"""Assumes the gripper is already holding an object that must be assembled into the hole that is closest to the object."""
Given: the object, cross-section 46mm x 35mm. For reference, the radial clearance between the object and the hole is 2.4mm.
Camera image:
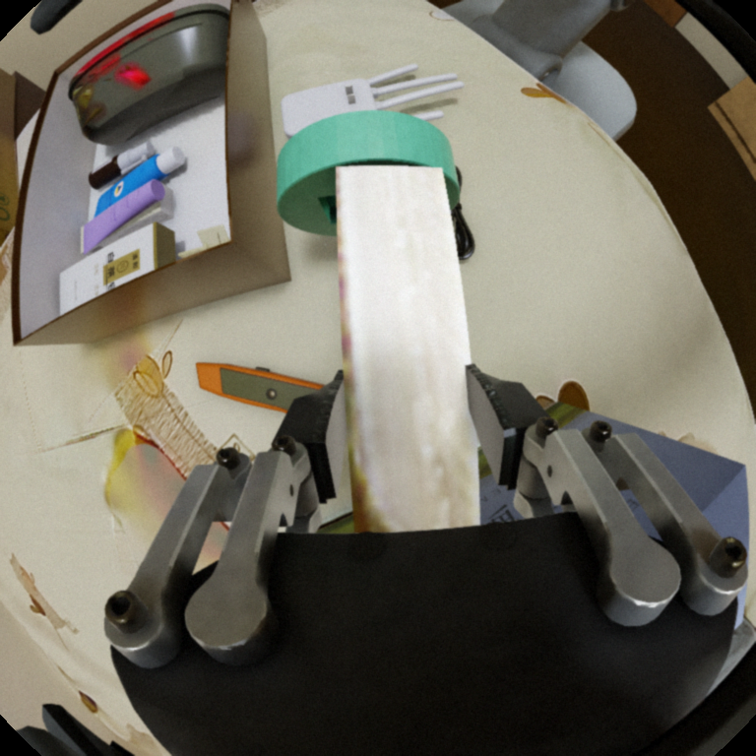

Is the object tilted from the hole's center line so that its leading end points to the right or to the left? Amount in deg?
right, 1°
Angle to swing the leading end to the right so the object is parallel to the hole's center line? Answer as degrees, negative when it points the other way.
-1
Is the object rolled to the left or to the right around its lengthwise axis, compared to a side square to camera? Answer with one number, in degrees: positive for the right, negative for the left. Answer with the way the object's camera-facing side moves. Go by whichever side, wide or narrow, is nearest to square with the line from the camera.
9
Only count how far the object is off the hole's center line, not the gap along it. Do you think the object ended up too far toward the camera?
Yes
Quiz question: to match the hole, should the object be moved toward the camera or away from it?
Away from it
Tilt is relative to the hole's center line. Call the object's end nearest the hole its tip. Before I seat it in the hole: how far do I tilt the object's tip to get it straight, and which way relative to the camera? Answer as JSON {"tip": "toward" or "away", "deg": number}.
{"tip": "toward", "deg": 9}
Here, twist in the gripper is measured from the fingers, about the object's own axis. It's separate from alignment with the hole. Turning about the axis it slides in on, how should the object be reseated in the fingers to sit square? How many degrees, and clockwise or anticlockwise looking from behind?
7 degrees anticlockwise
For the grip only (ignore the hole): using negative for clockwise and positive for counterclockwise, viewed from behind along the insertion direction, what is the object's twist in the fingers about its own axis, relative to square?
-7°
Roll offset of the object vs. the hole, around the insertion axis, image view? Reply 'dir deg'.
cw 7
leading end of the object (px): (385, 188)
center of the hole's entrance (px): (369, 206)
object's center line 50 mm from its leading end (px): (394, 284)
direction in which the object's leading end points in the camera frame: [-0.07, -0.99, 0.10]
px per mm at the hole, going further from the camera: 0.7
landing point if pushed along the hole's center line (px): (384, 177)
